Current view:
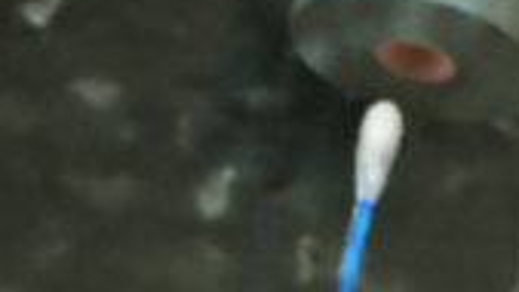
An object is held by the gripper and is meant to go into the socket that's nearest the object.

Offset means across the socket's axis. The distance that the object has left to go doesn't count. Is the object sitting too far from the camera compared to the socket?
Yes
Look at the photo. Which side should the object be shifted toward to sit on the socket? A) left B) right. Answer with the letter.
B
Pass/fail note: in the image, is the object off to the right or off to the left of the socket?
Off to the left
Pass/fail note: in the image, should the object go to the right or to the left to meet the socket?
To the right
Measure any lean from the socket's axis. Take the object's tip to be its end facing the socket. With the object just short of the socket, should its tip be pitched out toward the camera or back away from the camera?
Out toward the camera
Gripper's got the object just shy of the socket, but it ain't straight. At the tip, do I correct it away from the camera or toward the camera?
Toward
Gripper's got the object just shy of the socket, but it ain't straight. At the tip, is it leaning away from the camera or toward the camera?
Away
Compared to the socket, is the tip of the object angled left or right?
Left.
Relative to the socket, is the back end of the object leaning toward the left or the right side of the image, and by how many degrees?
Toward the right side, 2.1 degrees
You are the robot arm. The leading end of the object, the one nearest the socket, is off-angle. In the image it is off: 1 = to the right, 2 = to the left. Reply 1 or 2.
2
